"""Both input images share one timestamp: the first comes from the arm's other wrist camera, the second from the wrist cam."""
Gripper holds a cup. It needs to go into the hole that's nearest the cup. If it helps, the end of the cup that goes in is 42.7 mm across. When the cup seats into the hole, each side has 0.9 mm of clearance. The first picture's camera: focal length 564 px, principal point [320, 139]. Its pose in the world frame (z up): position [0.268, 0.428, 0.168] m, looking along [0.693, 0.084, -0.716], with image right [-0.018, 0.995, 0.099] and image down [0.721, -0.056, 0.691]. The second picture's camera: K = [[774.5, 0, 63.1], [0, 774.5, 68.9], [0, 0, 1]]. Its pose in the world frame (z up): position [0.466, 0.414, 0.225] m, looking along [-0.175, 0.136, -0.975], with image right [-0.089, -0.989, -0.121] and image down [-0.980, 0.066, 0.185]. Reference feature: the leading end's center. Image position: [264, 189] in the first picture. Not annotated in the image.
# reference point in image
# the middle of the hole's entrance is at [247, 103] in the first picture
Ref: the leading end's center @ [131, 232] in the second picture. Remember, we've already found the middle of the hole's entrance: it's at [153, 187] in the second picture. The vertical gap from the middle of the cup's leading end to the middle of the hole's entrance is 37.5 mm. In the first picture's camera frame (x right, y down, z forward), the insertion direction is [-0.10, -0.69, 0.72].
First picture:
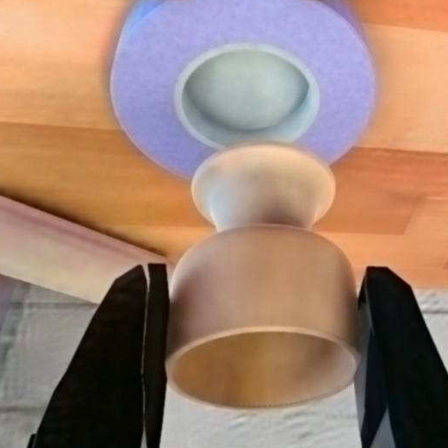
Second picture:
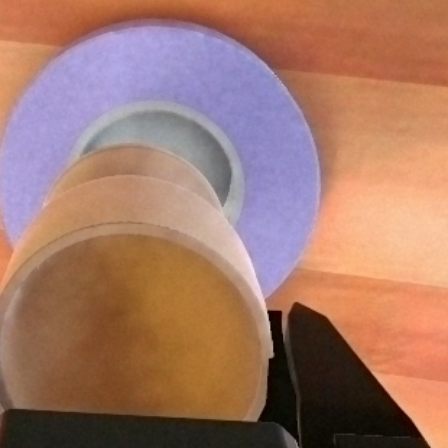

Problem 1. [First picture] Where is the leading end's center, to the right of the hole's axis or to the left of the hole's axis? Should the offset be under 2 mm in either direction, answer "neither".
Right

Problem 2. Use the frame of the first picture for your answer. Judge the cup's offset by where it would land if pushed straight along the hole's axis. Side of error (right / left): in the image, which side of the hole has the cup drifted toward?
Right
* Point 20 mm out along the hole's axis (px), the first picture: [248, 143]
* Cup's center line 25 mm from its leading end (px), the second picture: [130, 278]
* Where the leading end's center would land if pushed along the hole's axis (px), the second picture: [136, 179]
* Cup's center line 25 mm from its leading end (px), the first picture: [264, 260]
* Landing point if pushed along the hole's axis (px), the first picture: [261, 108]

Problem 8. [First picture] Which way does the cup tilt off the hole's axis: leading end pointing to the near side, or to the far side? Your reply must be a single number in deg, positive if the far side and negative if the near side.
-1
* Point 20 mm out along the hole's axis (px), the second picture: [152, 213]

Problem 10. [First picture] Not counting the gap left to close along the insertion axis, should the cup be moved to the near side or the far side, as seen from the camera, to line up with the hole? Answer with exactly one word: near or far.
near

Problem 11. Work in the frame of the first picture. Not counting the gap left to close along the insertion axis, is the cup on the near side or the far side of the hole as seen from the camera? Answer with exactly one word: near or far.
far
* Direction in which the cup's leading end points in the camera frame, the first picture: [-0.07, -0.71, 0.70]
